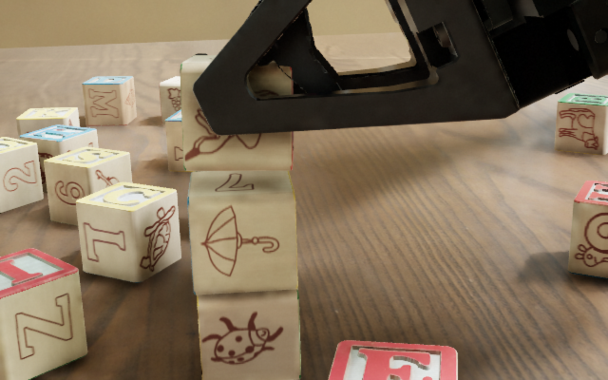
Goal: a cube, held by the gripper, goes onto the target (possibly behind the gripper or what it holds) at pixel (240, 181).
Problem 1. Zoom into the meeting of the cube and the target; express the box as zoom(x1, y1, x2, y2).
zoom(130, 70, 340, 280)
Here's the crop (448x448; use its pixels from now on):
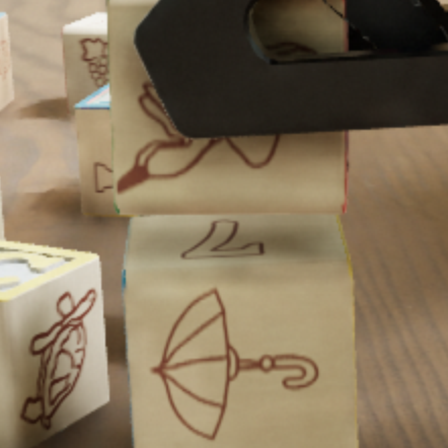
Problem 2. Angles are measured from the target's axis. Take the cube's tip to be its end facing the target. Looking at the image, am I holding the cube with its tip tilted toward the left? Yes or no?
Yes
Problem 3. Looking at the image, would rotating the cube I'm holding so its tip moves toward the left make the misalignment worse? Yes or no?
Yes
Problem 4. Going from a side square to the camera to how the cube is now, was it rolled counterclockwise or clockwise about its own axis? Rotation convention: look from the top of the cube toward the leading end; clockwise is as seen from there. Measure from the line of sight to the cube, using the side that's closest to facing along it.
clockwise
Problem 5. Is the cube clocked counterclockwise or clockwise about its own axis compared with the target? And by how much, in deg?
5° clockwise
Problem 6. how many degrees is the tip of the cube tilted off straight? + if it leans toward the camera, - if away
+4°
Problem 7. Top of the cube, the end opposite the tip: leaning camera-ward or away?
Away
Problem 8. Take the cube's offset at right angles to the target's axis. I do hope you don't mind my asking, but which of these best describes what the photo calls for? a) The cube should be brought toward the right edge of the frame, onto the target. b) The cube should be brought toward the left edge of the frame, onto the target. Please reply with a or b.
b
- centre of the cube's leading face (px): (238, 195)
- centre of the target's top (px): (235, 236)
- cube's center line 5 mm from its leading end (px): (237, 159)
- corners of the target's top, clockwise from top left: (128, 213), (337, 203), (353, 262), (119, 274)
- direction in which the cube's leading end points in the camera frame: [0.00, 0.97, 0.24]
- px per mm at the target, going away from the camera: 2.1
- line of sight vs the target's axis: 73°
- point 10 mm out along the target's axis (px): (232, 167)
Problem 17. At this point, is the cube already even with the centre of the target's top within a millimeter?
no
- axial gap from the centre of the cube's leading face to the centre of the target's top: 6.6 mm
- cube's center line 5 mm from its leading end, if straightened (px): (236, 159)
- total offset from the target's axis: 2.6 mm
